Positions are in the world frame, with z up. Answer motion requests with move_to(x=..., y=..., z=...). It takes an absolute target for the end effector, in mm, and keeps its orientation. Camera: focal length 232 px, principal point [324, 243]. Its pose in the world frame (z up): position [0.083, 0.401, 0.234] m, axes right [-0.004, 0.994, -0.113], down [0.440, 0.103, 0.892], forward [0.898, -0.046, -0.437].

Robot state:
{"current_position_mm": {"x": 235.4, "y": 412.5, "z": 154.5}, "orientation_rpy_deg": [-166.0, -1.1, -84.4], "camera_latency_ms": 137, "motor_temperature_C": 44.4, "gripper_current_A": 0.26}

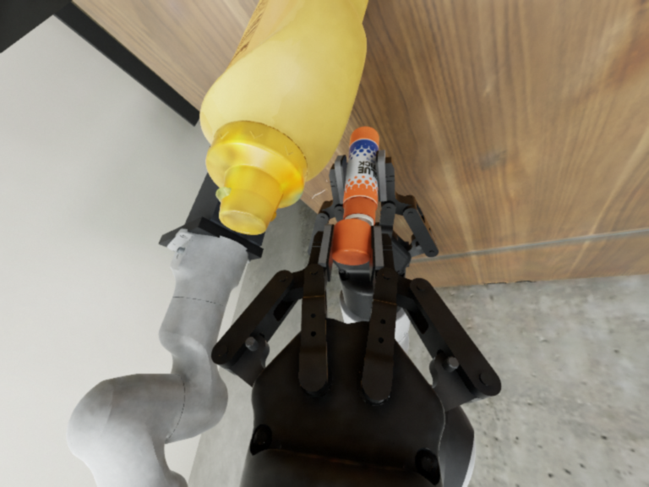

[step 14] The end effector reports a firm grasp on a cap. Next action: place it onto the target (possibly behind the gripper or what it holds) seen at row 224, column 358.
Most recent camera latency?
137 ms
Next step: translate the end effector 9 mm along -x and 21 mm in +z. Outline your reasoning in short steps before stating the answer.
Now at {"x": 235.4, "y": 412.5, "z": 154.5}
Move by {"x": -9.0, "y": 0.0, "z": 21.0}
x: 235.4 - 9.0 = 226.4
y: 412.5 + 0.0 = 412.5
z: 154.5 + 21.0 = 175.5
Answer: move_to(x=226.4, y=412.5, z=175.5)
